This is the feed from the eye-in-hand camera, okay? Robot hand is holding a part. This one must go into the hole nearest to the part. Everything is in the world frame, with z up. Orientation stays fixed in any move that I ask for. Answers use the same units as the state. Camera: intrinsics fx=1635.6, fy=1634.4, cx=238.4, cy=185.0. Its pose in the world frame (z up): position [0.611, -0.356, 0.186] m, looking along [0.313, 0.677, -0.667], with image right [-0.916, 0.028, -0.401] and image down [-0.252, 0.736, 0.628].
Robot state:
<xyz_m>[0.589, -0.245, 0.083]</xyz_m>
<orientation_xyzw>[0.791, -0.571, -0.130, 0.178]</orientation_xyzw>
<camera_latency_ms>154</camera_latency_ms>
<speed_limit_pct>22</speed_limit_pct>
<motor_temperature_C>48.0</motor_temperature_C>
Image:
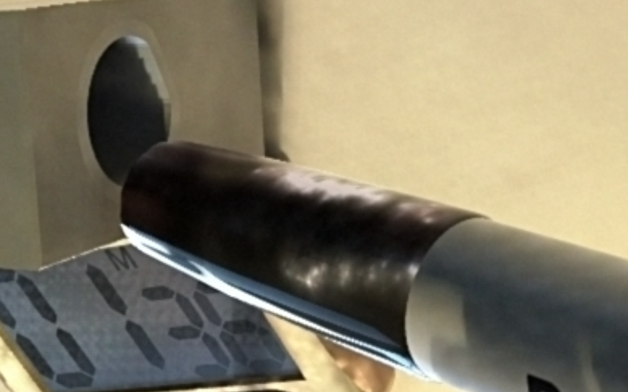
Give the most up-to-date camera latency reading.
154 ms
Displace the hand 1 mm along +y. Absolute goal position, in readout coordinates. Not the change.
[0.589, -0.244, 0.083]
